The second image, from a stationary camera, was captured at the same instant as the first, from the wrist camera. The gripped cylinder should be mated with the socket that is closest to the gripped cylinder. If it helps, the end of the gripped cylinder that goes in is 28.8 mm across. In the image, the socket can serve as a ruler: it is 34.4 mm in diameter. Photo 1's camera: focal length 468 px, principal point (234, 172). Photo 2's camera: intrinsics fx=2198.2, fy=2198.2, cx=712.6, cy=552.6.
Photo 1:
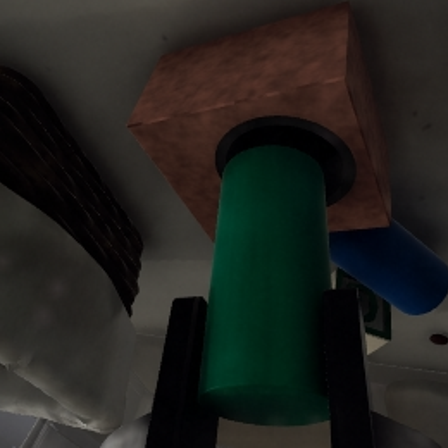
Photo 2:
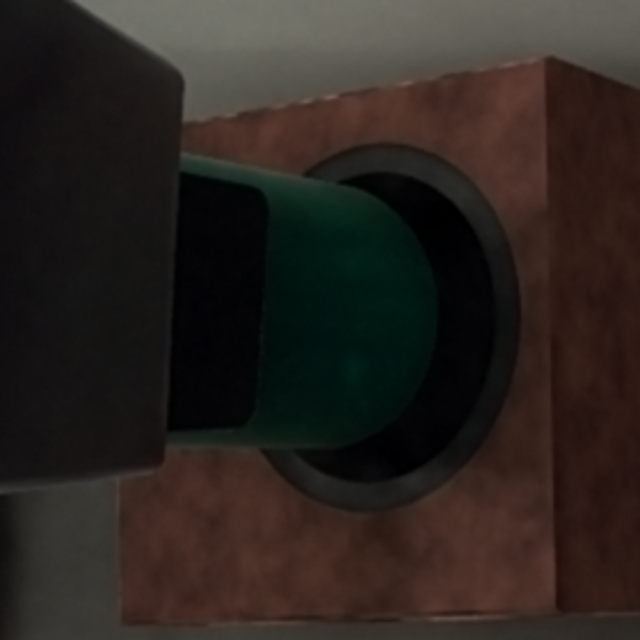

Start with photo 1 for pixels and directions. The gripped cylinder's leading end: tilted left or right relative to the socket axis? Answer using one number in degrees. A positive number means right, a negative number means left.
-7
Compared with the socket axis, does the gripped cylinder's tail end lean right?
yes
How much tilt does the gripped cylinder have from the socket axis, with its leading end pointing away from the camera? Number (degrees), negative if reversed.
0
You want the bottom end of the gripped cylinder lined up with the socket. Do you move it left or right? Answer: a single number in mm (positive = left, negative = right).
-3
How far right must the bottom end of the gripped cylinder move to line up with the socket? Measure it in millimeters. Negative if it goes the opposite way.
3
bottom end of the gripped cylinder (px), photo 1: (272, 179)
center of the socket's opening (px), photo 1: (283, 169)
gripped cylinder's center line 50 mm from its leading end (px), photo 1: (268, 357)
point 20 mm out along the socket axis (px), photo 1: (274, 225)
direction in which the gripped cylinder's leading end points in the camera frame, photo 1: [0.07, -0.75, 0.66]
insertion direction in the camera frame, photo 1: [0.18, -0.73, 0.66]
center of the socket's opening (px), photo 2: (369, 327)
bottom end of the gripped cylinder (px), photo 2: (326, 317)
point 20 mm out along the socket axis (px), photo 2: (245, 306)
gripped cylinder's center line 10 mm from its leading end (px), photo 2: (272, 311)
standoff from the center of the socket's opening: 4 mm
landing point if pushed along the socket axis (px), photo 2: (351, 321)
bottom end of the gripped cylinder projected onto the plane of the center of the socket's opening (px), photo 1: (274, 168)
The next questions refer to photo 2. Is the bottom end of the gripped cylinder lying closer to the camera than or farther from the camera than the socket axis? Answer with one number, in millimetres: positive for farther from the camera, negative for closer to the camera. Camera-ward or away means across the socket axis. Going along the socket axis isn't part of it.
3
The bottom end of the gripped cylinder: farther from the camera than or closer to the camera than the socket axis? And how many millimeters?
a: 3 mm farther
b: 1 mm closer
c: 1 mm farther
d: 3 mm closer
a
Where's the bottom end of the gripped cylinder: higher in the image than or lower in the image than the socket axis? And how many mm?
0 mm
